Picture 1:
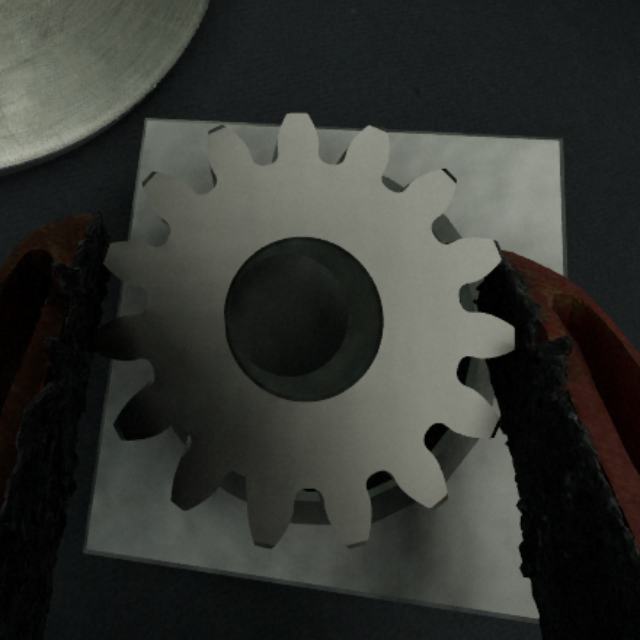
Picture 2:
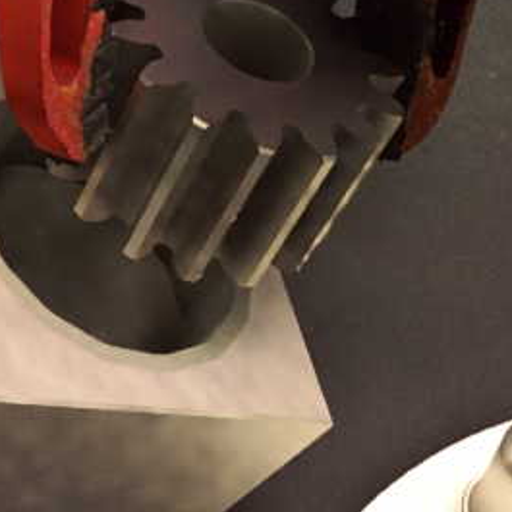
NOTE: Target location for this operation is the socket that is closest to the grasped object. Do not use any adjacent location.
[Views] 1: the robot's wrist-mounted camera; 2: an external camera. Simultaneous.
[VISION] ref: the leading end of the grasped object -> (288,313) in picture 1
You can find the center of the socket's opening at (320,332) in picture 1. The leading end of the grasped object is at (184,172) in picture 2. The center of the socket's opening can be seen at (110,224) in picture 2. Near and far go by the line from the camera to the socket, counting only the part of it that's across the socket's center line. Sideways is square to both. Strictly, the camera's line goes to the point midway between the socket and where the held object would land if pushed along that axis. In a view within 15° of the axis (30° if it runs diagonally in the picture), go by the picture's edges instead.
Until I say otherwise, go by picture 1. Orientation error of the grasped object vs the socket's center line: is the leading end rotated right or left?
left
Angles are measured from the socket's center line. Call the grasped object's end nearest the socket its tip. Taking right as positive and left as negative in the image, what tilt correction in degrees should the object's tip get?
9°
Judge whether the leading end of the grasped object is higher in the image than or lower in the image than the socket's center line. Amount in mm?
higher, 1.1 mm
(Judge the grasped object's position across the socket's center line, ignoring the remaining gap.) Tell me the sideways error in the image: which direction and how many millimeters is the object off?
Left, 3.1 mm
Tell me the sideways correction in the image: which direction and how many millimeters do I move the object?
Right, 3.1 mm
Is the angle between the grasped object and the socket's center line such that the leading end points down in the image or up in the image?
up
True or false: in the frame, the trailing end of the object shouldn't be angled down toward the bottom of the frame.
True
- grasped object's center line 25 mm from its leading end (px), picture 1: (303,317)
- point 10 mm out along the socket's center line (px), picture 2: (146,184)
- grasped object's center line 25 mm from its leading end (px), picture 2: (257,40)
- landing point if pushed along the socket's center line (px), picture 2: (129,231)
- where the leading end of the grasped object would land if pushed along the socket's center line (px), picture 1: (298,325)
